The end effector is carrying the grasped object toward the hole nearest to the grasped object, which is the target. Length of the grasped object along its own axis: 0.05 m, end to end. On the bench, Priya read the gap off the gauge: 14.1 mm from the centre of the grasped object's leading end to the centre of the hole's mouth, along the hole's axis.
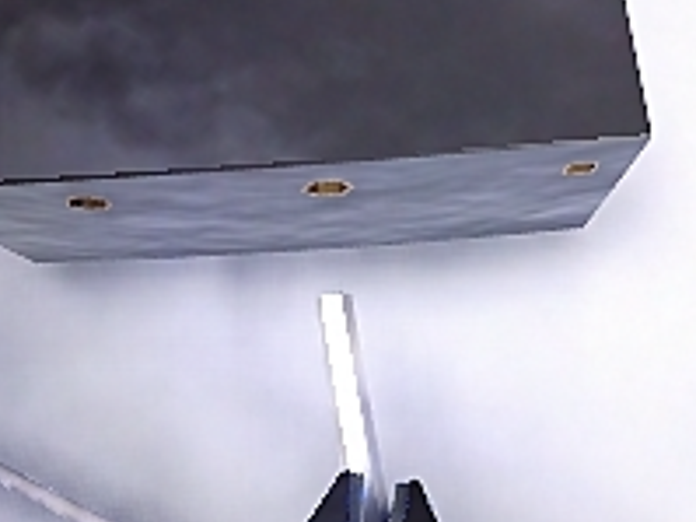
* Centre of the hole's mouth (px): (327, 188)
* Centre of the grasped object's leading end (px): (332, 296)
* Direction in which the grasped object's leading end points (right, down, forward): [-0.19, -0.90, 0.39]
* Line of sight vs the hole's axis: 73 degrees
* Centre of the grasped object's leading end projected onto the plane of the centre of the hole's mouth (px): (327, 201)
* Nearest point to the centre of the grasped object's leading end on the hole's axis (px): (332, 289)
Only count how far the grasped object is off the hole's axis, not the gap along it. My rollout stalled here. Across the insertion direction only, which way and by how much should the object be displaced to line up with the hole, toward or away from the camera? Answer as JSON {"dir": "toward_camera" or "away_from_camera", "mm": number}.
{"dir": "toward_camera", "mm": 6.3}
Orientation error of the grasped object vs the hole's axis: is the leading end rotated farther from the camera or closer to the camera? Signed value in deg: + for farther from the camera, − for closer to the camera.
3
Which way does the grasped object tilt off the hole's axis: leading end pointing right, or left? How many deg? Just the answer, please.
Left, 6 degrees
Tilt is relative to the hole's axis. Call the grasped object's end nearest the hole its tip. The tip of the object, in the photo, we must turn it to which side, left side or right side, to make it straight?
right
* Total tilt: 6 degrees
